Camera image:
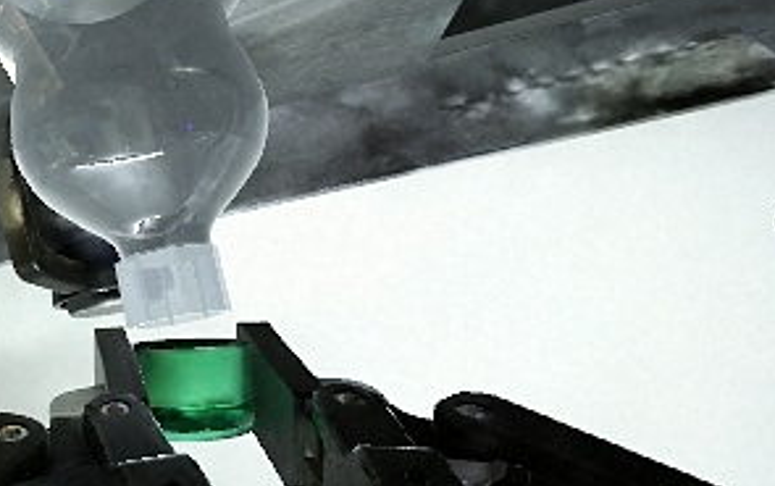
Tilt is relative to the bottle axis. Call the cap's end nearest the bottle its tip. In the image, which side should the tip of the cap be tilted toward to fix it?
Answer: Left
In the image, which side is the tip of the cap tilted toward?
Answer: Right
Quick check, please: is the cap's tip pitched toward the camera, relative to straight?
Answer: Yes
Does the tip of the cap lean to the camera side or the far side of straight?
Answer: It leans to the camera side, by 8.1°.
